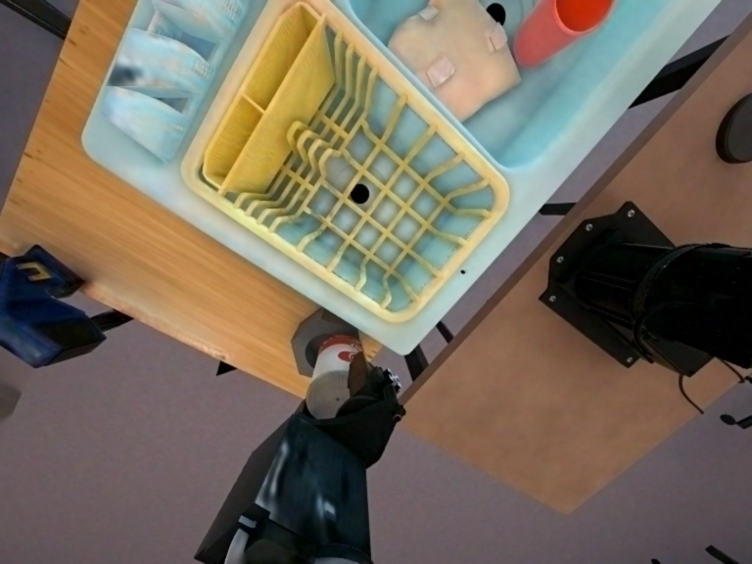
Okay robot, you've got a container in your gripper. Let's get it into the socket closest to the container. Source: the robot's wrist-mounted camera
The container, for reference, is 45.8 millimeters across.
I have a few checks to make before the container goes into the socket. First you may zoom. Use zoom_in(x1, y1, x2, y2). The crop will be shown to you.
zoom_in(250, 300, 390, 440)
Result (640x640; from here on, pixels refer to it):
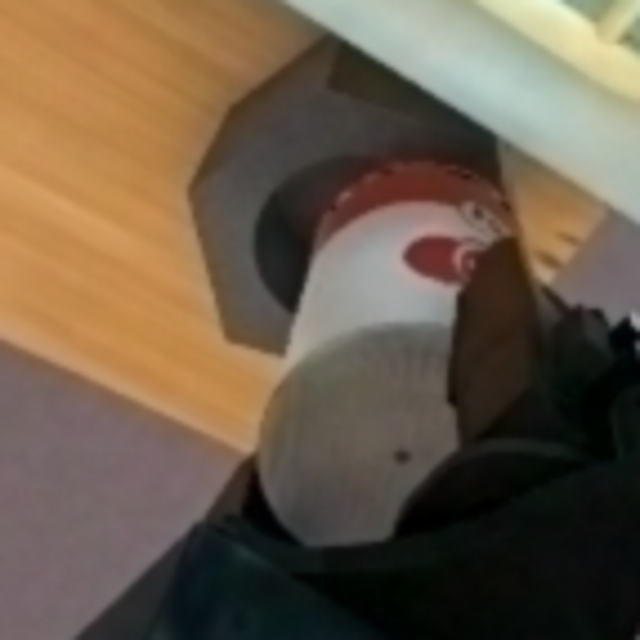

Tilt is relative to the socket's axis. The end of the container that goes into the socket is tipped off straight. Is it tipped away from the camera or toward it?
away

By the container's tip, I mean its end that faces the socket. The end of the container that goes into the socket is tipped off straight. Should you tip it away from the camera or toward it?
toward

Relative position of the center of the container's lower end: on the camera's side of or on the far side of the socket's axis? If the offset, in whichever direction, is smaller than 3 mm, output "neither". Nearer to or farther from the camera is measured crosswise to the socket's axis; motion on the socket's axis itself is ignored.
camera's side

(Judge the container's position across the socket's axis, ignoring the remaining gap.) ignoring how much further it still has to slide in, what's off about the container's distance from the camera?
it's too close

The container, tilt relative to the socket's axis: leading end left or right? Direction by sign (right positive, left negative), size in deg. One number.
0

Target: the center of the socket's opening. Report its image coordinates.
(358, 247)

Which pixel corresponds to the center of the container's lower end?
(420, 260)

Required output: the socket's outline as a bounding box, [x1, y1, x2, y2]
[253, 155, 461, 333]

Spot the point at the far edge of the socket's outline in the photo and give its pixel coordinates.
(346, 333)

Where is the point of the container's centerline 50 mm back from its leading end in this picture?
(406, 419)

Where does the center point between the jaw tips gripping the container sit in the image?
(409, 399)

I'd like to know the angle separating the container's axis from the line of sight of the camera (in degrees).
31 degrees

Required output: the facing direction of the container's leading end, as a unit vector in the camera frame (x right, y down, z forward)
[-0.10, -0.22, 0.97]

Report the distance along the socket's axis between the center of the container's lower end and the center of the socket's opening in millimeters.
16.0 mm

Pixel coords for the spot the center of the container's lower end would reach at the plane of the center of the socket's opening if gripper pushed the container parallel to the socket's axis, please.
(424, 218)
